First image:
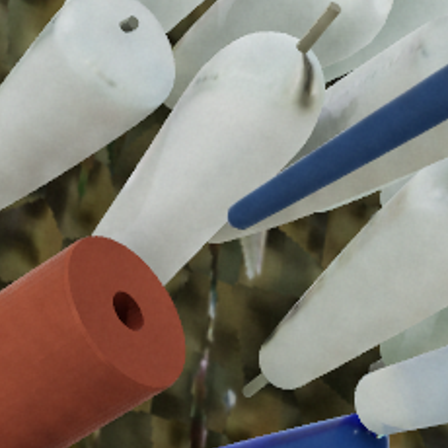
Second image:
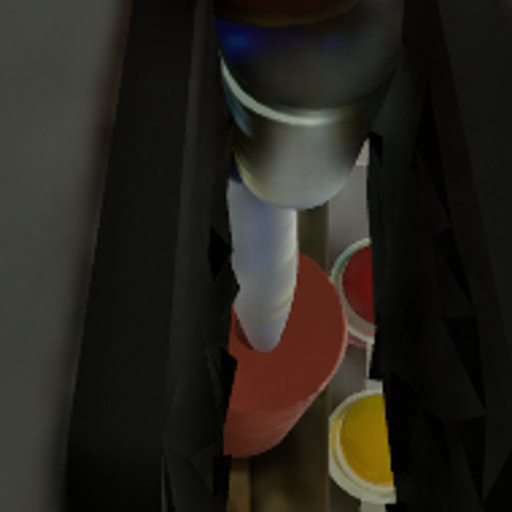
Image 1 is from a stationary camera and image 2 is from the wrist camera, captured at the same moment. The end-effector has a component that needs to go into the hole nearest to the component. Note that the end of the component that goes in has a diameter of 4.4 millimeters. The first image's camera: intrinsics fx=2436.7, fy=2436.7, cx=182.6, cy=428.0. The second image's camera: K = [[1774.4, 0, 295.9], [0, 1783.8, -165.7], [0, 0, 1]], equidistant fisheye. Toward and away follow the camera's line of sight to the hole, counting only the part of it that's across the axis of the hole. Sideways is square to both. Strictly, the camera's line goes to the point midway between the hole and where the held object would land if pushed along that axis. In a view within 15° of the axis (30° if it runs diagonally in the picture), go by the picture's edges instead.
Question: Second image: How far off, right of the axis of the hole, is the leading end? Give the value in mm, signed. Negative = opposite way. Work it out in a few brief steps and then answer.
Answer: Leading end at x=264, y=338, hole at x=256, y=327
Gap along the axis ≈ 18.6 mm
Pushed straight in, it lands at x=273, y=340
Its miss has a component of 16.6 px right
Scale that way ≈ 8.4 px/mm
Offset = 16.6 / 8.4 = 2.0 mm
=> 2.0

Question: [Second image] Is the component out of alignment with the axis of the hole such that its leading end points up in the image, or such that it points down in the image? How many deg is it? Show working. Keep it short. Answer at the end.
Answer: Leading end at x=264, y=338
50 mm back along its center line: x=262, y=281
If it were straight, that would be at x=227, y=329
The difference has a component of 47.7 px up in the image
At about 12.27 px/mm, that's 47.7 / 12.27 = 3.9 mm
Its rear end leans asin(3.9 / 50) = 4° that way, so its leading end points down in the image
=> Down, 4°

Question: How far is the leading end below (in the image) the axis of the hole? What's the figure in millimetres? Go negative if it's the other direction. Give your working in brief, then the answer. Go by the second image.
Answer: Leading end at x=264, y=338, hole at x=256, y=327
Gap along the axis ≈ 18.6 mm
Pushed straight in, it lands at x=273, y=340
Its miss has a component of 13.0 px down in the image
Scale that way ≈ 8.34 px/mm
Offset = 13.0 / 8.34 = 1.6 mm
=> 1.6

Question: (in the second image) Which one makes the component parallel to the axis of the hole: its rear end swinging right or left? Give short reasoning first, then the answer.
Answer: Leading end at x=264, y=338
50 mm back along its center line: x=262, y=281
If it were straight, that would be at x=227, y=329
The difference has a component of 35.3 px right
At about 12.32 px/mm, that's 35.3 / 12.32 = 2.9 mm
Its rear end leans asin(2.9 / 50) = 3° that way, so its leading end points left
=> Left
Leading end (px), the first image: x=230, y=221
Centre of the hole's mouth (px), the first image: x=128, y=311
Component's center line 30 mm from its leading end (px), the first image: x=424, y=103
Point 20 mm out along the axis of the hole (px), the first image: x=251, y=234
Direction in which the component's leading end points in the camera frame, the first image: [-0.70, 0.38, 0.61]
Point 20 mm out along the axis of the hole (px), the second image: x=244, y=323
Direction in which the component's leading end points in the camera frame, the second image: [-0.02, 0.37, 0.93]
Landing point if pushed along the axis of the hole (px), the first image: x=116, y=294

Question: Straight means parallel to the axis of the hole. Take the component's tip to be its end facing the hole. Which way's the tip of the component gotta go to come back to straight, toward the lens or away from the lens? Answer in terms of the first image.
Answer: Toward

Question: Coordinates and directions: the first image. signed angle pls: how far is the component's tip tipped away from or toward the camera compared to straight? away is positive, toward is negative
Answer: +5°
